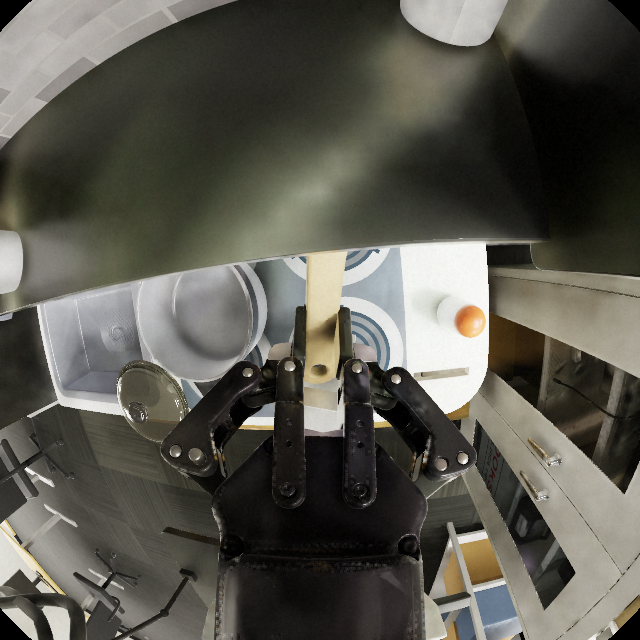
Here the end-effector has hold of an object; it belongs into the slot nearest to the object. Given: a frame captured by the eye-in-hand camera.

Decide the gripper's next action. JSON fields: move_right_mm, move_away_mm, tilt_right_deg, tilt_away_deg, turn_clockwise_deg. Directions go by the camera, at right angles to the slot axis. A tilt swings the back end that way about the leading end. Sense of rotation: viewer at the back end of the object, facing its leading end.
{"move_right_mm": -0.2, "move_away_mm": -0.7, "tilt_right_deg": 1, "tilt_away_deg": 0, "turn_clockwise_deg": 16}

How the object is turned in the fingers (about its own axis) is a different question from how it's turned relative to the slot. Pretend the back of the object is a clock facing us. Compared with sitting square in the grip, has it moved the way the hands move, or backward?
It has moved backward, 7°.

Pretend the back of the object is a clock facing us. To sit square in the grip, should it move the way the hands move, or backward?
It should move the way the hands move, 7°.

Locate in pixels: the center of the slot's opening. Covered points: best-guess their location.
[316, 380]

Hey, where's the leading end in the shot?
[316, 379]

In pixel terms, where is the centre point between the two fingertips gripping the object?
[321, 318]

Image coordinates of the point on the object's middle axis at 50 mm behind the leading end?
[320, 325]

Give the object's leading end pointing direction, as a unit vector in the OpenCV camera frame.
[-0.05, 0.78, 0.63]

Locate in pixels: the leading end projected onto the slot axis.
[316, 380]

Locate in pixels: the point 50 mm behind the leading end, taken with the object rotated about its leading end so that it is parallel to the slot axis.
[322, 325]

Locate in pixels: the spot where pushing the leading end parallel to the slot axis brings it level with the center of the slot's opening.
[316, 379]

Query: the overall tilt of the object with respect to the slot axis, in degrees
1 deg
